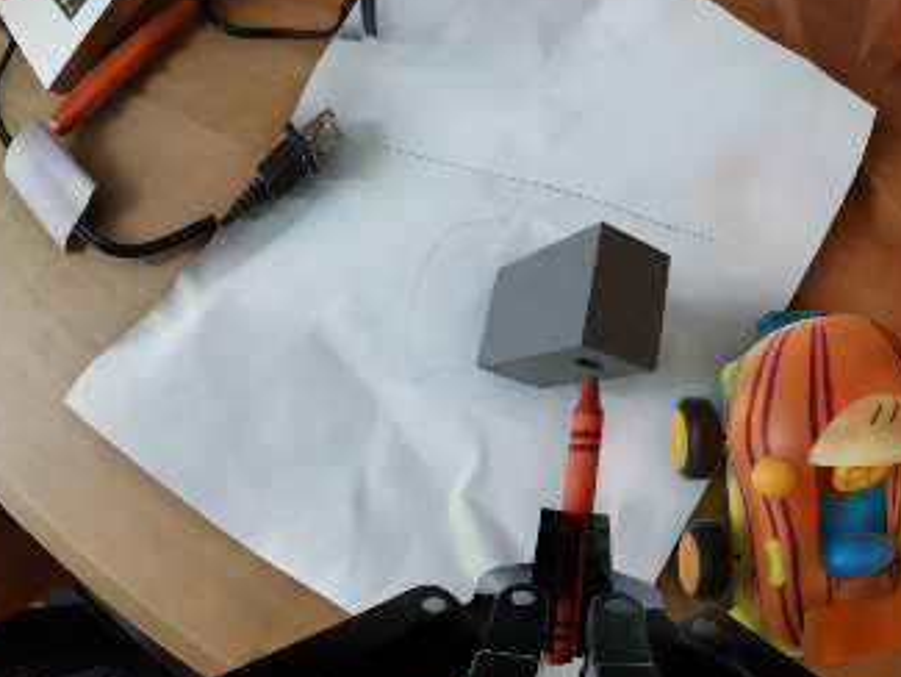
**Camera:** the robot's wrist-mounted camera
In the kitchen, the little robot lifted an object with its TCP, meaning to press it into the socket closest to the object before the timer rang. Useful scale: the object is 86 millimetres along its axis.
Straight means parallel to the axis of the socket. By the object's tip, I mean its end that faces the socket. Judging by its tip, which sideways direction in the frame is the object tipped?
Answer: Left
